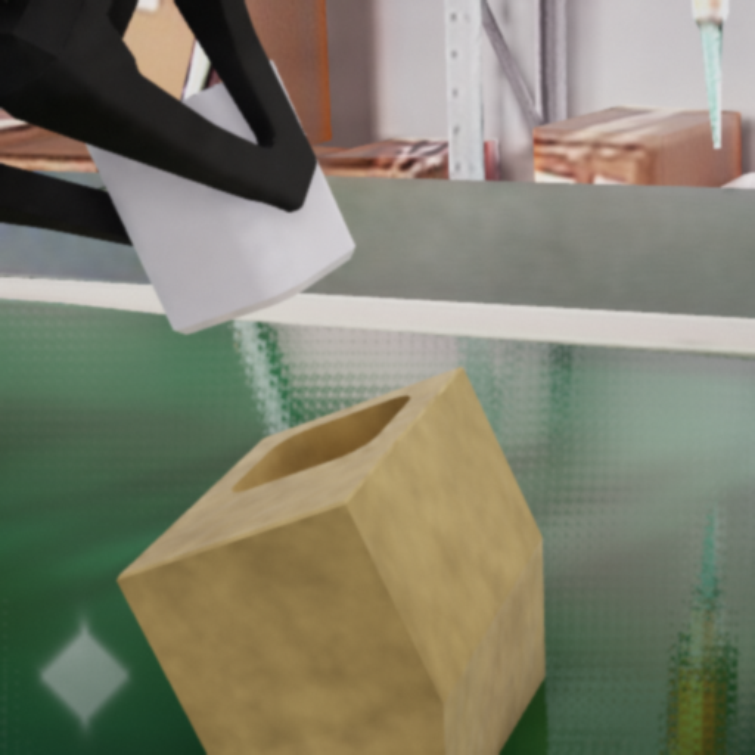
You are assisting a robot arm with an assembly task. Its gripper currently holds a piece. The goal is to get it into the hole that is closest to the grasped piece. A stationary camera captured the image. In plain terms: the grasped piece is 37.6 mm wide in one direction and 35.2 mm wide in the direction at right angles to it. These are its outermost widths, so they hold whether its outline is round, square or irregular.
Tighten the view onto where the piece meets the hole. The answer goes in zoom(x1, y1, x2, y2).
zoom(80, 180, 500, 600)
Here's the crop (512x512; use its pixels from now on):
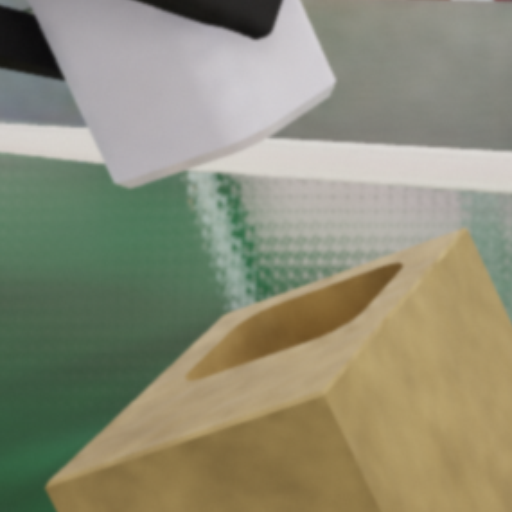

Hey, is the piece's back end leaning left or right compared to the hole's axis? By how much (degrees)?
Right, 1.3 deg

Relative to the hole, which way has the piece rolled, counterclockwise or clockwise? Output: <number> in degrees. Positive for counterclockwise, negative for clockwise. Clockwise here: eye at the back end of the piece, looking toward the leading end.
-9.5

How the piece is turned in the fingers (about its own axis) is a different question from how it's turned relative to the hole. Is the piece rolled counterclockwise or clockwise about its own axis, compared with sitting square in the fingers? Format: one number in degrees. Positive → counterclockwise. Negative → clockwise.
+7.7

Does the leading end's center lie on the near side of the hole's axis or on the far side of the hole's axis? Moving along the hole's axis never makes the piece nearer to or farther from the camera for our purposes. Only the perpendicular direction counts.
Far side

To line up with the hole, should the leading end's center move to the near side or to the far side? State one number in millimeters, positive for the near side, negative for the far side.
+3.3

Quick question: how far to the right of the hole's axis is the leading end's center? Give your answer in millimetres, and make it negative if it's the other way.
+3.8

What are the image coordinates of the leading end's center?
[229, 140]

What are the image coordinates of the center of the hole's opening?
[294, 320]

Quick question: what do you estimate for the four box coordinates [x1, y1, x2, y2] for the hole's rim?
[185, 262, 402, 380]

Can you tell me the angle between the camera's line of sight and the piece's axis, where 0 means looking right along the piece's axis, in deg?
83.0 deg

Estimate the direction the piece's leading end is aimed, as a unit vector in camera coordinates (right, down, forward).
[0.40, 0.90, 0.19]

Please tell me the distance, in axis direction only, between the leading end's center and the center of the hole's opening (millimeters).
35.4 mm

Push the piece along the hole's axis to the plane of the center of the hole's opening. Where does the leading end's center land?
[311, 308]
